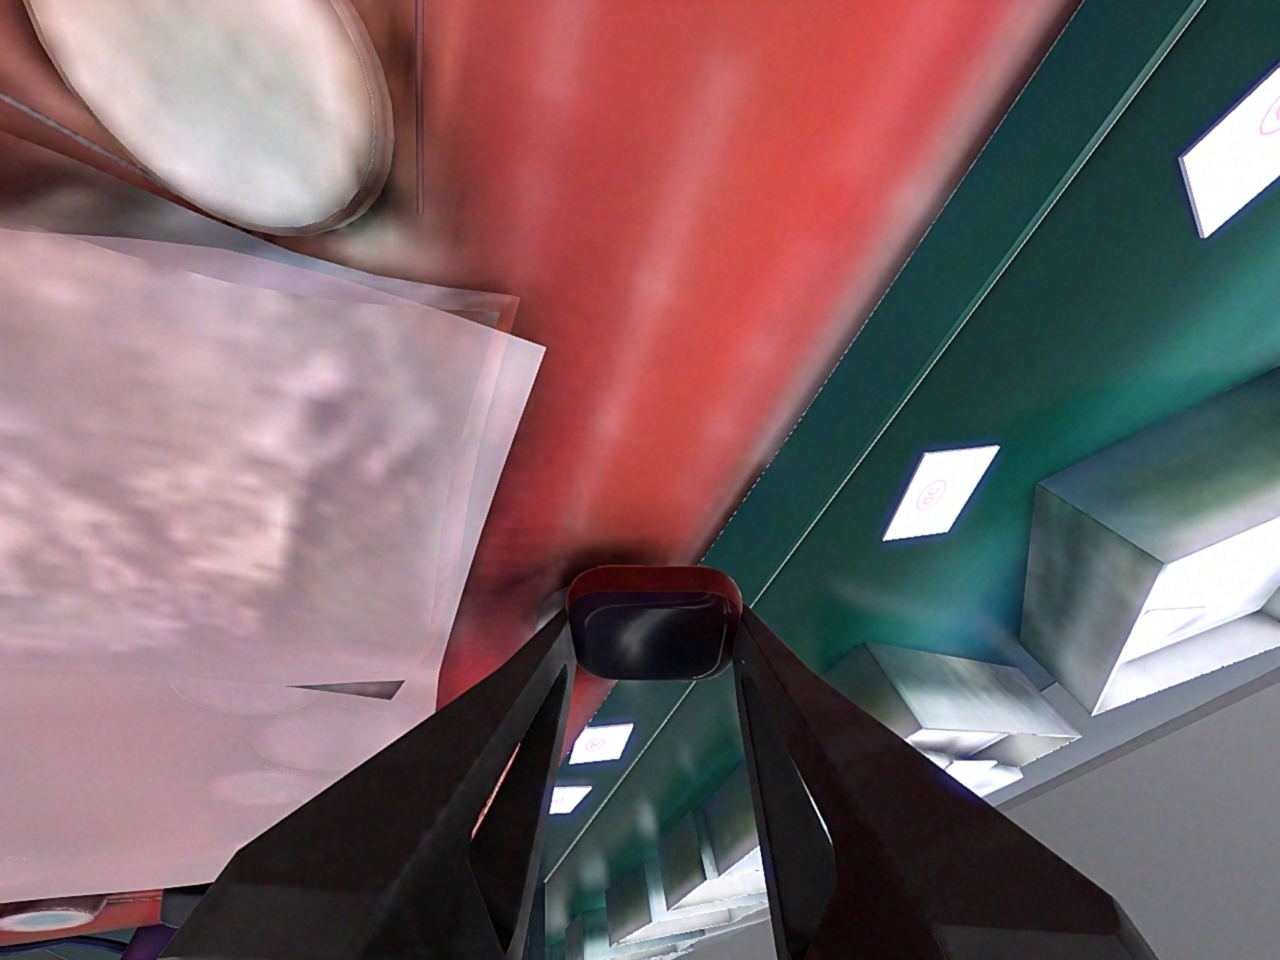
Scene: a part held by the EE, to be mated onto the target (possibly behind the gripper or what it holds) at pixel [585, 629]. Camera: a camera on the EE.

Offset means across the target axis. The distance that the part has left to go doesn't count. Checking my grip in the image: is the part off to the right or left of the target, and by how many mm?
Right, 20.5 mm
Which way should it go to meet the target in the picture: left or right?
Left
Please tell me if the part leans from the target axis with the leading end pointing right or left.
right
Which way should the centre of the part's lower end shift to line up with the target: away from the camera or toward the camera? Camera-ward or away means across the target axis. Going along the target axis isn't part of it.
away
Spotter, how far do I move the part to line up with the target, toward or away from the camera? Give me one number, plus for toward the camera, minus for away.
-15.4 mm
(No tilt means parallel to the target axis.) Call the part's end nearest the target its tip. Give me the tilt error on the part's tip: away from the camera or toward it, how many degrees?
Away from the camera, 2°
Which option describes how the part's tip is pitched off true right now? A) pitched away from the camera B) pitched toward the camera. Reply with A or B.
A
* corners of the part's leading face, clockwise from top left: (574, 560), (733, 561), (719, 645), (587, 644)
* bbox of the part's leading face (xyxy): [574, 560, 733, 645]
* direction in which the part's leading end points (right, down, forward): [0.02, -0.58, 0.81]
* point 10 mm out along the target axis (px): (587, 660)
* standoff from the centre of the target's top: 7.4 mm
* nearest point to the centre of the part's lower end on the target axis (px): (587, 651)
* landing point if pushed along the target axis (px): (648, 585)
